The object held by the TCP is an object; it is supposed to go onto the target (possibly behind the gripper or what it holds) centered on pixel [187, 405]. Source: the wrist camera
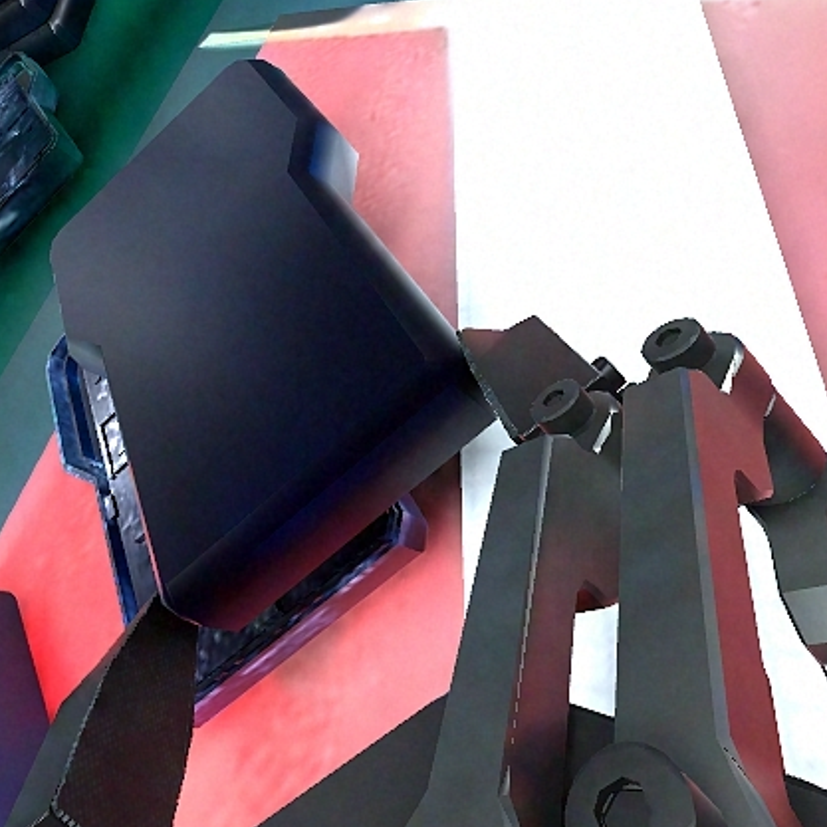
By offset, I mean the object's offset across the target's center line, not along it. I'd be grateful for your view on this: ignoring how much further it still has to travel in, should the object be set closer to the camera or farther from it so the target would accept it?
farther
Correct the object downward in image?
Yes
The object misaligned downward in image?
No
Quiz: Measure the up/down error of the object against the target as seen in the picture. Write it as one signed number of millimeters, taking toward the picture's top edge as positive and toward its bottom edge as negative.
+33.1 mm
